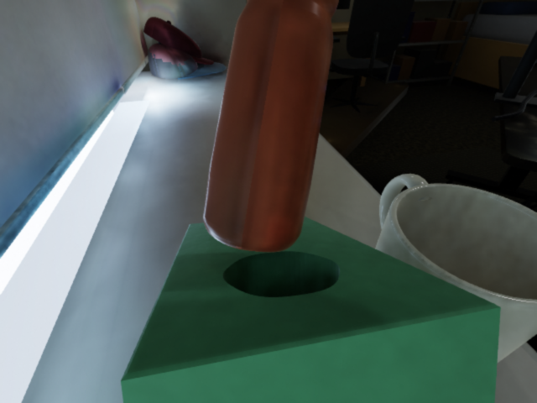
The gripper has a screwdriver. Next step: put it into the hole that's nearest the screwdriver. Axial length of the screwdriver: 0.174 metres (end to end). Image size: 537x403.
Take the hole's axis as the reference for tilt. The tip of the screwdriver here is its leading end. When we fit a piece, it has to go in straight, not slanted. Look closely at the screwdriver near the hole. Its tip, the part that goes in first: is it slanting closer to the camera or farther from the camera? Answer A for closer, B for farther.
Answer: B
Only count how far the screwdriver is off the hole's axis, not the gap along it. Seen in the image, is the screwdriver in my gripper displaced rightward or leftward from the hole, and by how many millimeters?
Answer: Leftward, 9.6 mm
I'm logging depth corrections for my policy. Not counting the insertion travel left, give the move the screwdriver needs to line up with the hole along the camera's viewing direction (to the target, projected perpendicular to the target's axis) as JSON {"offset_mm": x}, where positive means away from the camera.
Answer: {"offset_mm": -4.4}
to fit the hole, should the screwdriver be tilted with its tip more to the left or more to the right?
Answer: right
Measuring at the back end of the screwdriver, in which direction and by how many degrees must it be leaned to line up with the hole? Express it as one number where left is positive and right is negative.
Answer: +12°
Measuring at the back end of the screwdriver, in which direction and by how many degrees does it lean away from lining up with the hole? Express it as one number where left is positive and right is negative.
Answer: -12°
